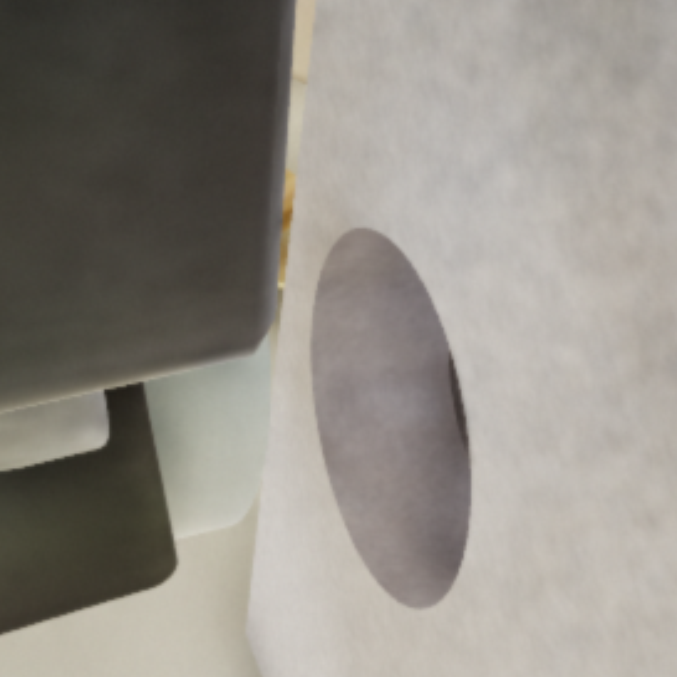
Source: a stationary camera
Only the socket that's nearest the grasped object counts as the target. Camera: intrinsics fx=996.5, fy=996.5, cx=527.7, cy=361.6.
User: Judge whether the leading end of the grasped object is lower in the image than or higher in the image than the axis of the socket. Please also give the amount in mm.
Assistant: 10.2 mm higher

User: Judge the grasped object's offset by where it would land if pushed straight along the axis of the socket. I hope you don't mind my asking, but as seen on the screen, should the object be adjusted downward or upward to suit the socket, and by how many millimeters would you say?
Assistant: Downward, 10.2 mm

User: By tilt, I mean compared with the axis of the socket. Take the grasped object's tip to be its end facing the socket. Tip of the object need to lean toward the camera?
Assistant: Yes

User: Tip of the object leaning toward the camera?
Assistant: No

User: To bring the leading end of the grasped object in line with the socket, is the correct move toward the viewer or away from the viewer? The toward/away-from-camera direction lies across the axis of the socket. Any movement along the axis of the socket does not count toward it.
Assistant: toward

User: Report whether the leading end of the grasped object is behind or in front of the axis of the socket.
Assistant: behind

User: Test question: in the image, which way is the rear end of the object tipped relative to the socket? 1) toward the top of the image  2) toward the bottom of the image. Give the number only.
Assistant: 1

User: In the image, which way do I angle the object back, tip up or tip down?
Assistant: Tip up

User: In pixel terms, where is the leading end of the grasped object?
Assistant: [209, 350]

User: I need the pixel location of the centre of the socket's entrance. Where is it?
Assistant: [378, 419]

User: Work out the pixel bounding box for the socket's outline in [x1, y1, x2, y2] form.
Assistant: [310, 227, 470, 608]

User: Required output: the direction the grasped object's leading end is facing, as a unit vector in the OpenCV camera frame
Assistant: [0.82, -0.07, 0.56]

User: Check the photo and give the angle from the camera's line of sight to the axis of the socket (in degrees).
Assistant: 68.1

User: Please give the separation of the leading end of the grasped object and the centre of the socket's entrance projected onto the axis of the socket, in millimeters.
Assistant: 15.2

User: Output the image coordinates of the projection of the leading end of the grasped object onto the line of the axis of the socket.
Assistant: [239, 445]
